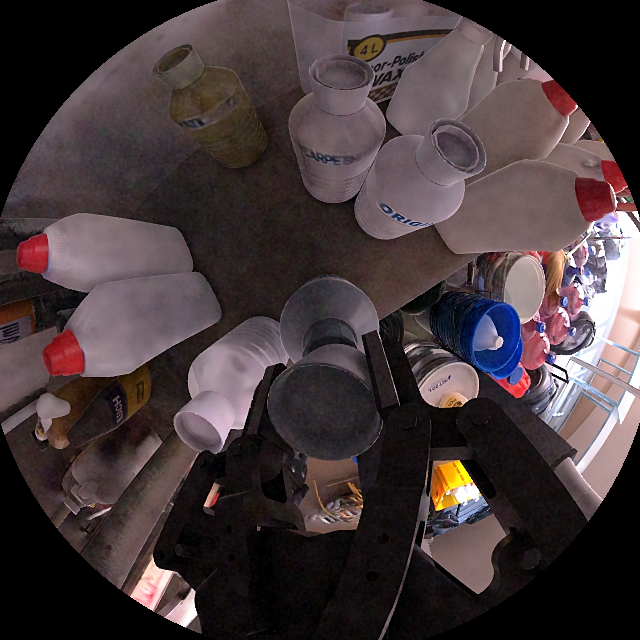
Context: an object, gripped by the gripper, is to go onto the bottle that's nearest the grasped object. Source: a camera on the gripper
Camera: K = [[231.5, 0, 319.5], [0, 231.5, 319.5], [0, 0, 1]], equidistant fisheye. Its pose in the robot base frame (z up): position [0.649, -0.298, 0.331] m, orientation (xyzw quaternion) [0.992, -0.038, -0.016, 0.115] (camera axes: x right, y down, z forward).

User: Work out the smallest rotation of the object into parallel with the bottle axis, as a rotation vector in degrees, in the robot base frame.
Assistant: [5, 13, 0]
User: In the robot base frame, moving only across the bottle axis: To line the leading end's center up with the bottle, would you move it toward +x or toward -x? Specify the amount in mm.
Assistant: 2.5 mm -x
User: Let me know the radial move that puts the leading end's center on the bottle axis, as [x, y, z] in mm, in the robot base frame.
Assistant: [-2.5, 0.4, 0.0]
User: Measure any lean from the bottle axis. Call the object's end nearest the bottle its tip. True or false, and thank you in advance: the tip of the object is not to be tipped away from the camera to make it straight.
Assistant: True
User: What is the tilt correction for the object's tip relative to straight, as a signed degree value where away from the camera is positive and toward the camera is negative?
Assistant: -6°
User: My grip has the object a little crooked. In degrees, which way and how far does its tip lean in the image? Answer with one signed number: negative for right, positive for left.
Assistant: -12°
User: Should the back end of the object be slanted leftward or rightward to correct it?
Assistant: It should be slanted rightward.
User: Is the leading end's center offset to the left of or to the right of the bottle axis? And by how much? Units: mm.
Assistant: 2.5 mm right
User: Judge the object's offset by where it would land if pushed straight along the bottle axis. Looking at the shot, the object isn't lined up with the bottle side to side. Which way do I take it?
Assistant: Left
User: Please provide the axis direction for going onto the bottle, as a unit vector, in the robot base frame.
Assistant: [0.00, 0.00, -1.00]
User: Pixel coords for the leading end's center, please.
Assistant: [338, 381]
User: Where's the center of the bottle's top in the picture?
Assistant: [331, 361]
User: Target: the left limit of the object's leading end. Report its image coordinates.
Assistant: [300, 381]
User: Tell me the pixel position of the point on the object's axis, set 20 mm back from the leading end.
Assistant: [329, 401]
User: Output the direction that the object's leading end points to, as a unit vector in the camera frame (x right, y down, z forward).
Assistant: [0.24, -0.15, 0.96]
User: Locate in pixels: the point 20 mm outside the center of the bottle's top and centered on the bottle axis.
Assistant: [332, 377]
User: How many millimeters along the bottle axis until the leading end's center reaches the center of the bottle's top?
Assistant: 23.4 mm
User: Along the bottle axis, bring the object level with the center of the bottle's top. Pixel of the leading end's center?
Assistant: [336, 361]
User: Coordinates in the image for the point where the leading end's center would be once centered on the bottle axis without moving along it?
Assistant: [332, 381]
